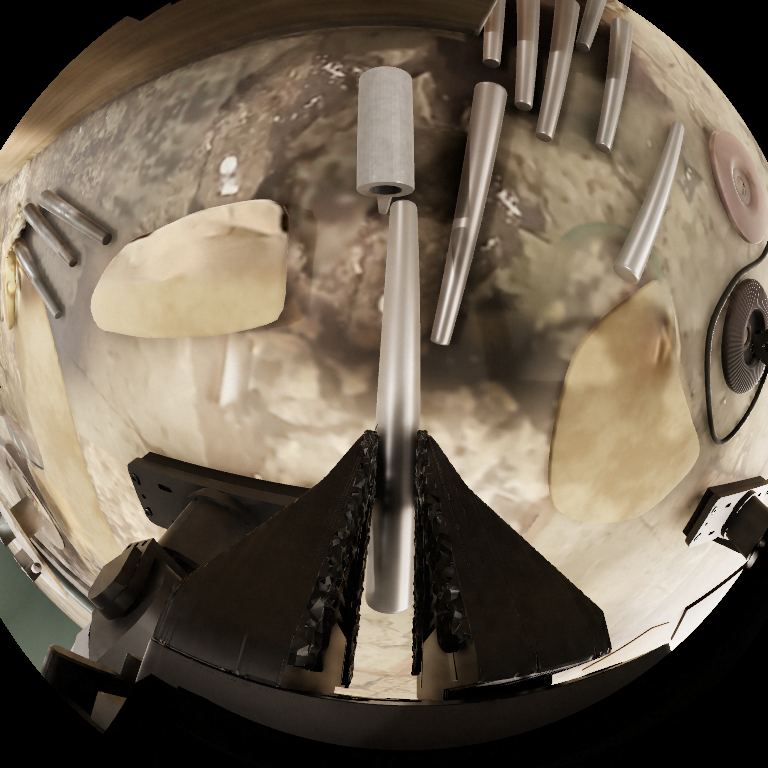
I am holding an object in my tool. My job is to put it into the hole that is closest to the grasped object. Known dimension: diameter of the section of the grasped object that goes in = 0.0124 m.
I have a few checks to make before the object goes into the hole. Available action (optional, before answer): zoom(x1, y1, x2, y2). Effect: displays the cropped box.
zoom(330, 170, 490, 330)
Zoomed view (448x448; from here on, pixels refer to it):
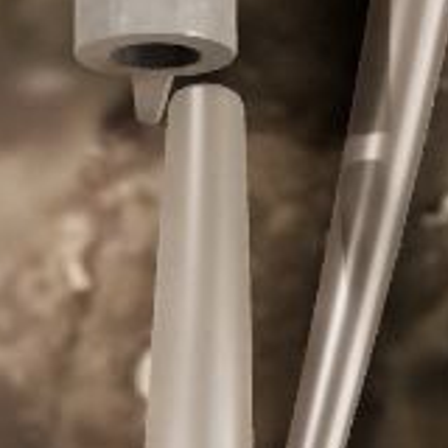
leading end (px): (206, 101)
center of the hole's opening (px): (155, 56)
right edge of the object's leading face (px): (243, 103)
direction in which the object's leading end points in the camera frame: [0.04, -1.00, 0.05]
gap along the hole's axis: 6.8 mm
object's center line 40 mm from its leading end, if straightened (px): (205, 378)
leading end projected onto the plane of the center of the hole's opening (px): (206, 57)
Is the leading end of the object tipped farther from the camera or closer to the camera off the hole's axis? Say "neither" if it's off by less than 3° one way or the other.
farther
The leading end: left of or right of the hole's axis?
right
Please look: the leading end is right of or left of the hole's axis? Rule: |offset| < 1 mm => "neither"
right
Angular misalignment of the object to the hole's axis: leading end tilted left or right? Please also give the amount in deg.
right, 1°
